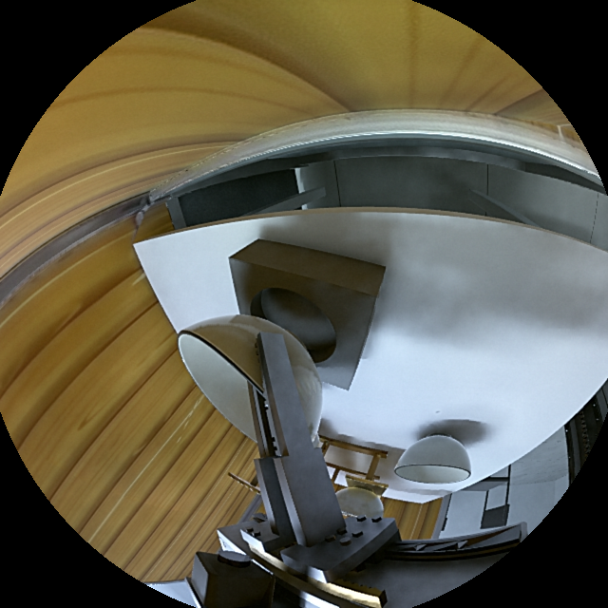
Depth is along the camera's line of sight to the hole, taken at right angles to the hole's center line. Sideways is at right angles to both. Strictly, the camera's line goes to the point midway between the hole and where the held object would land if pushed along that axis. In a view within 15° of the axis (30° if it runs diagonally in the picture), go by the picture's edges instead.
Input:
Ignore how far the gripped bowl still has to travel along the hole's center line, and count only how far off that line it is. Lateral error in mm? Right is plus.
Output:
8 mm
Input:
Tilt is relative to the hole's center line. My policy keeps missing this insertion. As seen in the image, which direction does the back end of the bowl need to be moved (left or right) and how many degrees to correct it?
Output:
Right, 8 degrees
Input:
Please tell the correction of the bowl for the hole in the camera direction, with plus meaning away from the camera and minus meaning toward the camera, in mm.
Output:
-7 mm
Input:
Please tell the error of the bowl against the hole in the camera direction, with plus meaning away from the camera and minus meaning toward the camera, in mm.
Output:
+7 mm
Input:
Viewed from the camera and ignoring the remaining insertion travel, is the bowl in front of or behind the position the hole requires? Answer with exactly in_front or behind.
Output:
behind
